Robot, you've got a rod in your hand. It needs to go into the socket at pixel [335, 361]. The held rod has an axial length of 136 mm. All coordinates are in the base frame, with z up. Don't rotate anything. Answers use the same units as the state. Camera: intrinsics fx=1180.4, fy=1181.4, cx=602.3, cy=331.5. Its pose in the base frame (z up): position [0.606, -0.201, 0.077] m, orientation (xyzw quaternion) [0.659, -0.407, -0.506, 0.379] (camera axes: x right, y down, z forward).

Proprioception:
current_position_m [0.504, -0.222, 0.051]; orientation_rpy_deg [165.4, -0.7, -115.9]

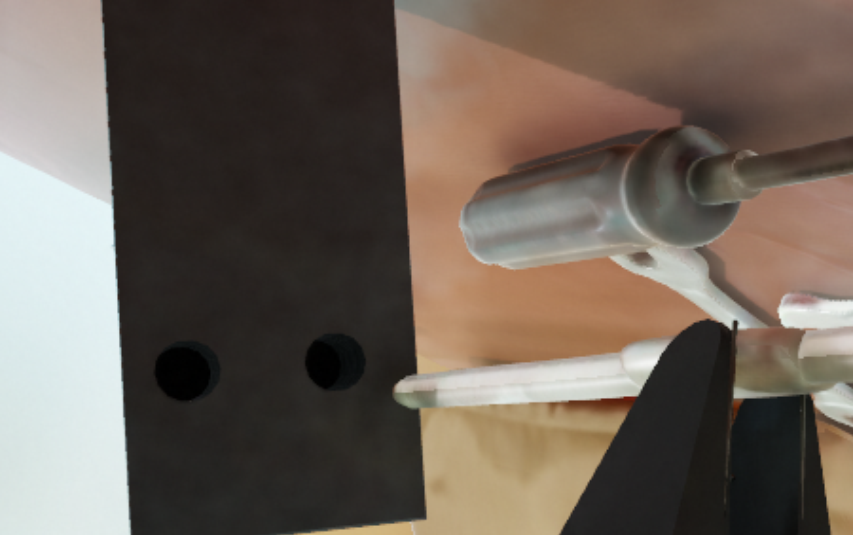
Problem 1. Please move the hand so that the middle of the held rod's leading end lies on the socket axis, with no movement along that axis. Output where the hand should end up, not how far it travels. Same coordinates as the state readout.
[0.506, -0.213, 0.051]
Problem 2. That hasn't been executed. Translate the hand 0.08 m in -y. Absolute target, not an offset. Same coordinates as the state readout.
[0.504, -0.302, 0.051]
